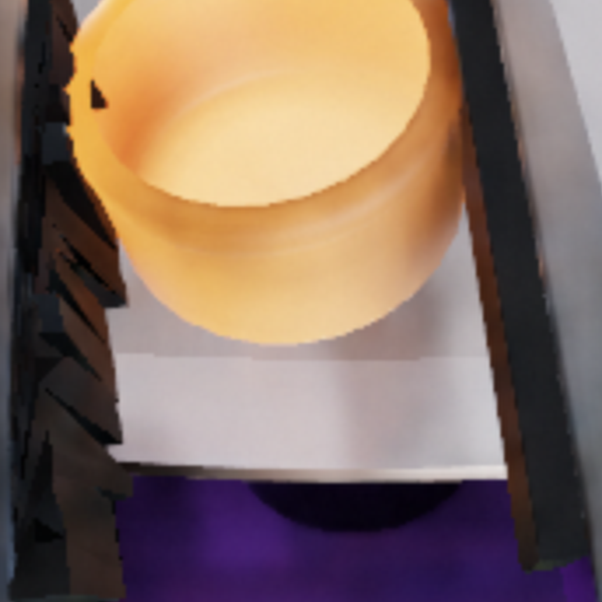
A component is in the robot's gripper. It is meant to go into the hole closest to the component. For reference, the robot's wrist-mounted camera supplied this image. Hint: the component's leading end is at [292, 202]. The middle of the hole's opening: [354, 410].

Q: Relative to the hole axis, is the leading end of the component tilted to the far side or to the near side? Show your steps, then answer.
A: Leading end at [292, 202]
10 mm back along its center line: [275, 135]
If it were straight, that would be at [278, 146]
The difference has a component of 12.0 px to the far side
At about 10.39 px/mm, that's 12.0 / 10.39 = 1.2 mm
Its rear end leans asin(1.2 / 10) = 7° that way, so its leading end points to the near side
Answer: Near side
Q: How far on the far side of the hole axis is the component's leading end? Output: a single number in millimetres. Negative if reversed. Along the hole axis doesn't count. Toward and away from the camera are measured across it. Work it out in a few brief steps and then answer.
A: Leading end at [292, 202], hole at [354, 410]
Gap along the axis ≈ 53.4 mm
Pushed straight in, it lands at [344, 396]
Its miss has a component of 16.6 px to the far side
Scale that way ≈ 7.44 px/mm
Offset = 16.6 / 7.44 = 2.2 mm
Answer: 2.2
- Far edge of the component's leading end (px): [262, 79]
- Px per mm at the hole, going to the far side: 7.5
